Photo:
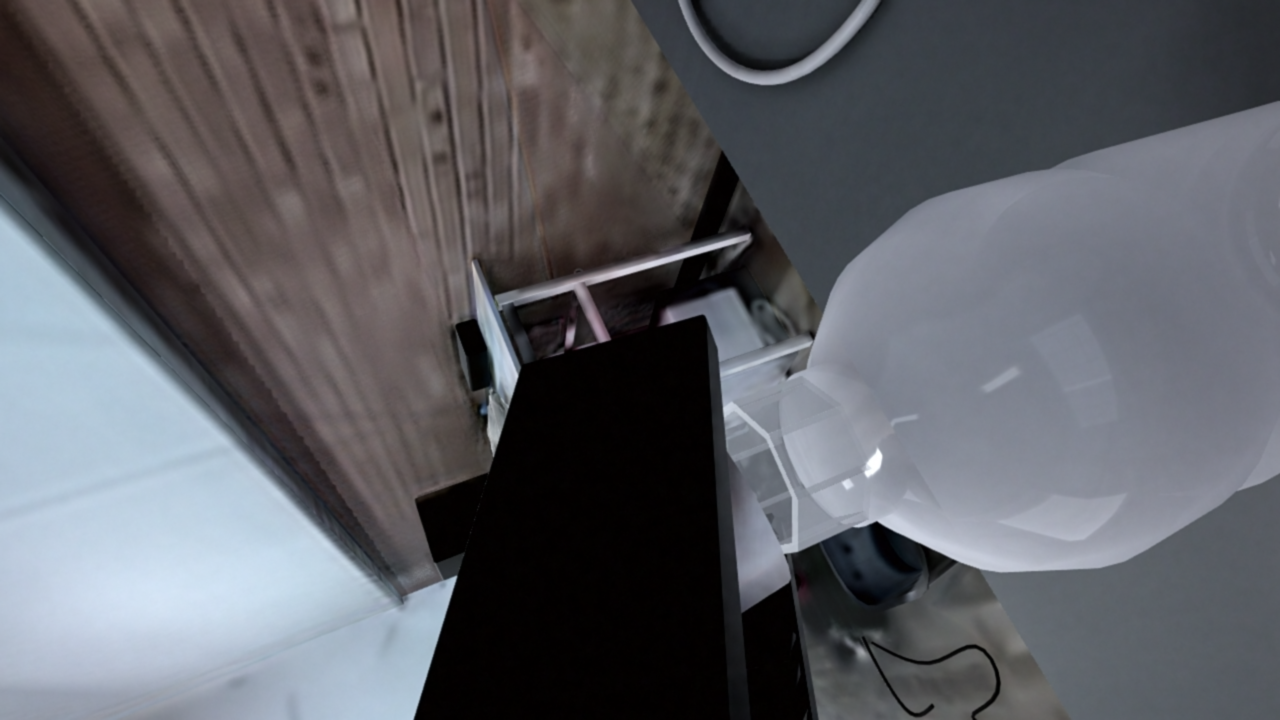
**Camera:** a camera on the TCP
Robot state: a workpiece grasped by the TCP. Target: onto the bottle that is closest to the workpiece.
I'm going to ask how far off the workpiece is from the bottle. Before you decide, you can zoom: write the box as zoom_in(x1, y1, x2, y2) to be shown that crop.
zoom_in(630, 320, 970, 660)
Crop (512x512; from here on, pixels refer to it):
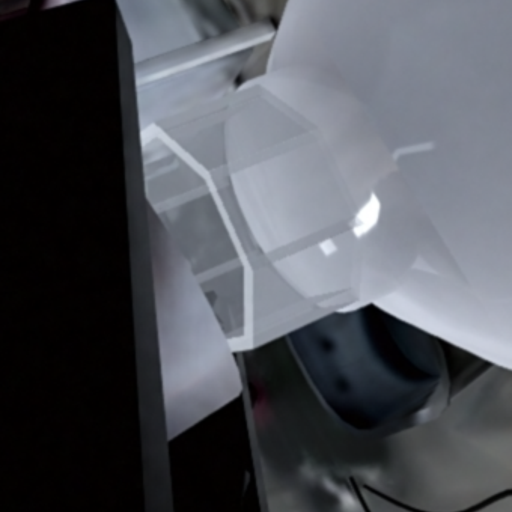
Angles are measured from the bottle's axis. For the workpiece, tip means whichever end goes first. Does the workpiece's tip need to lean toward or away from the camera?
It needs to lean away from the camera.
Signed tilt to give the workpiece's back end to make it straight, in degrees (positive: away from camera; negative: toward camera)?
-13°
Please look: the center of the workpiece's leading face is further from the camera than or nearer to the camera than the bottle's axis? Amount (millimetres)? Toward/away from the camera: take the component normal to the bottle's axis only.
nearer, 4.2 mm
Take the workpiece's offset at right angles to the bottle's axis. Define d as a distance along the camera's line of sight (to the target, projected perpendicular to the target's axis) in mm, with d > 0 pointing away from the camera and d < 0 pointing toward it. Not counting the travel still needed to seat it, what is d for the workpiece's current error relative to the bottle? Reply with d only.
-4.2
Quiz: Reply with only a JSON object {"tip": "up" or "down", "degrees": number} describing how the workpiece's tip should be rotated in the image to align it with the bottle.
{"tip": "down", "degrees": 8}
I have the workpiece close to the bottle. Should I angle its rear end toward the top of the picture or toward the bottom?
Top
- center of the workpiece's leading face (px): (151, 253)
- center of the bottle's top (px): (183, 240)
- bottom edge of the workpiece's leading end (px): (236, 395)
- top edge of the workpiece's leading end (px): (71, 119)
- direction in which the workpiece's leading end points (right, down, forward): [0.87, -0.48, 0.12]
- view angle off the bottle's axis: 67°
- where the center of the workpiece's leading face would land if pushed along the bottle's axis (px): (198, 234)
